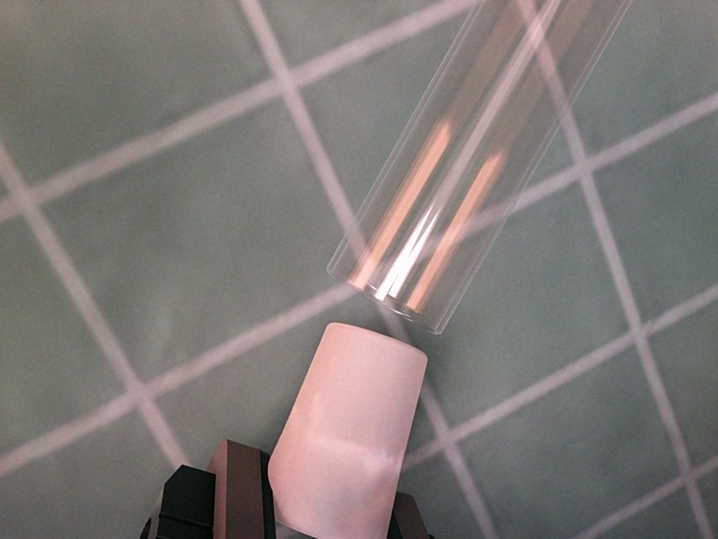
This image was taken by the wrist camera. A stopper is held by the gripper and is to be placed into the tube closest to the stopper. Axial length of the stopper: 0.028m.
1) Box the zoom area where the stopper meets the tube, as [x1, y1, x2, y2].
[90, 109, 520, 539]
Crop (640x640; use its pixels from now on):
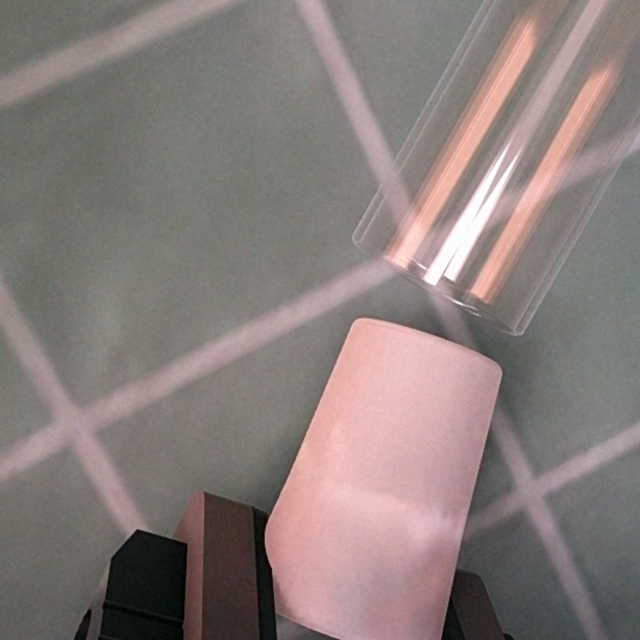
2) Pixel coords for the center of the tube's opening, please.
(435, 286)
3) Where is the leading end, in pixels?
(429, 342)
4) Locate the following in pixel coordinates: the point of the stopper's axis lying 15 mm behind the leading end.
(381, 487)
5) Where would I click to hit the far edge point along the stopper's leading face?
(427, 350)
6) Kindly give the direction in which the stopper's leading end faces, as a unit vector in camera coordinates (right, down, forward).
[0.32, -0.93, 0.20]
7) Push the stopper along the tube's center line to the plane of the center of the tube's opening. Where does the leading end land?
(454, 297)
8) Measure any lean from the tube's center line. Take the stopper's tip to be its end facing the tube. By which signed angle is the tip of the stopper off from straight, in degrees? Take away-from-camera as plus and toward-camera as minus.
+14°
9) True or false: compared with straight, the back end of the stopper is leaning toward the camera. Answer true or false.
true
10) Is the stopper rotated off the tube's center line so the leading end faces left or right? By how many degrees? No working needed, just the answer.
11° left
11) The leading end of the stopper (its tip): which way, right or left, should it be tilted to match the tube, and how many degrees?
Right, 11°
